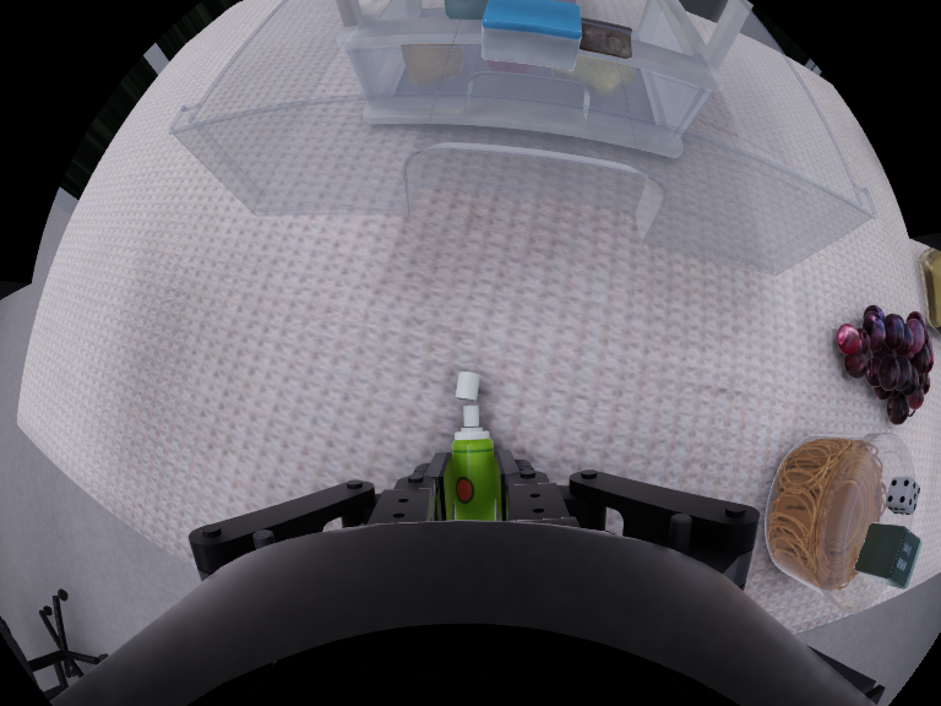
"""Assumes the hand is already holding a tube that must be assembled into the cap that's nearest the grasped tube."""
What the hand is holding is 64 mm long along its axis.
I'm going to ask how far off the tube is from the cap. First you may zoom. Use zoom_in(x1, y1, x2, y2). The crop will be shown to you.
zoom_in(390, 380, 520, 510)
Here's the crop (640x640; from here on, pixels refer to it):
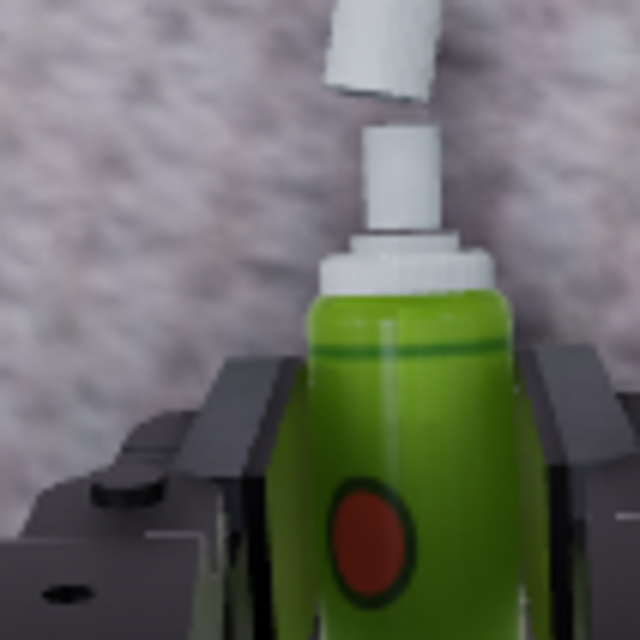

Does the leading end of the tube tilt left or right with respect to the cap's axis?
Left

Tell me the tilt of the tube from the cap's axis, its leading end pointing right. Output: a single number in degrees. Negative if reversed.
-10.6

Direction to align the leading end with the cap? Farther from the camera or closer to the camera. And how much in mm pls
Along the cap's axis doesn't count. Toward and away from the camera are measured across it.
Hard to tell from this view: probably between 13.0 mm closer and 12.0 mm farther. A closer look or another angle would help.

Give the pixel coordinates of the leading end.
(400, 127)

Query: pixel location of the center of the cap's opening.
(375, 95)

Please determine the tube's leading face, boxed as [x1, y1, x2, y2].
[363, 124, 437, 129]

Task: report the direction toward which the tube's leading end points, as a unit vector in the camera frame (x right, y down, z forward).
[-0.04, -0.98, 0.19]

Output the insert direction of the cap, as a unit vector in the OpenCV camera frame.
[0.14, -0.97, 0.21]

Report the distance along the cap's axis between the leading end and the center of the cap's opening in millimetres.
2.4 mm

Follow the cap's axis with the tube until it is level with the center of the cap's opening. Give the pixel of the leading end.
(404, 99)
